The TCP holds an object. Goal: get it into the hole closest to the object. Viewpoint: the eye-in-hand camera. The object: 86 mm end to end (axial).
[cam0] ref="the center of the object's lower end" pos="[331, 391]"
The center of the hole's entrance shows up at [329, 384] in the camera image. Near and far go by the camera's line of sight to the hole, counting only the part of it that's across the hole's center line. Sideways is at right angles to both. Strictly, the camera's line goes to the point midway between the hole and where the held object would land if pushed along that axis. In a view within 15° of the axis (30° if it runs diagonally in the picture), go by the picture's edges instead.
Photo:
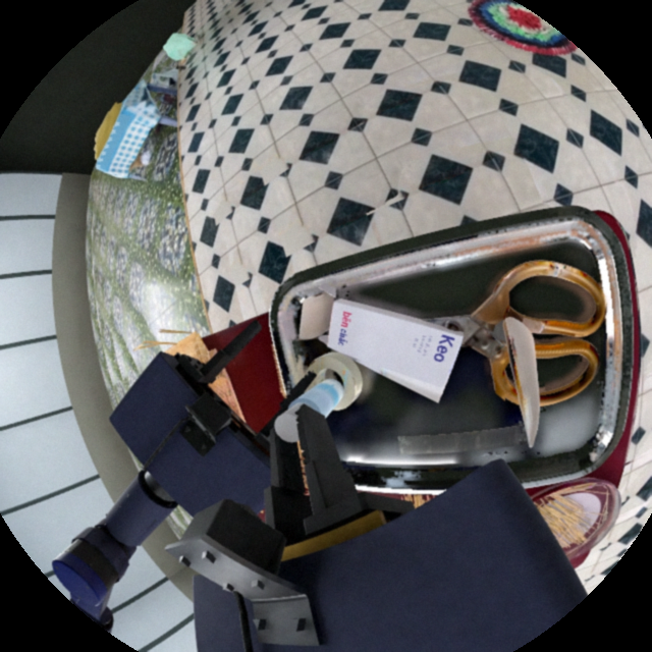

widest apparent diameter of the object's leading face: 26 px
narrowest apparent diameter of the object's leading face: 23 px
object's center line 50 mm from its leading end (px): [311, 408]
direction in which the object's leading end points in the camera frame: [0.27, 0.00, 0.96]
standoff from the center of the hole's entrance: 5.5 mm
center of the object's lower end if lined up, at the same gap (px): [326, 386]
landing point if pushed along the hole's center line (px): [334, 388]
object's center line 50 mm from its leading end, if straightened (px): [296, 416]

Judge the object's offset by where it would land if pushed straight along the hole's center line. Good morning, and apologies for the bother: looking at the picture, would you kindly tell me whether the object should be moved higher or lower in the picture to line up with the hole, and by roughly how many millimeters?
Higher, by 5.3 mm

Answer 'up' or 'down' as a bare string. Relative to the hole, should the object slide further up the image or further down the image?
up

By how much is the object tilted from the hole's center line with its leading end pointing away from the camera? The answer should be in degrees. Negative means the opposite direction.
15

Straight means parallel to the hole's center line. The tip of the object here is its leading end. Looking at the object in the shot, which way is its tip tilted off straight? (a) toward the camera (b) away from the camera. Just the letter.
b
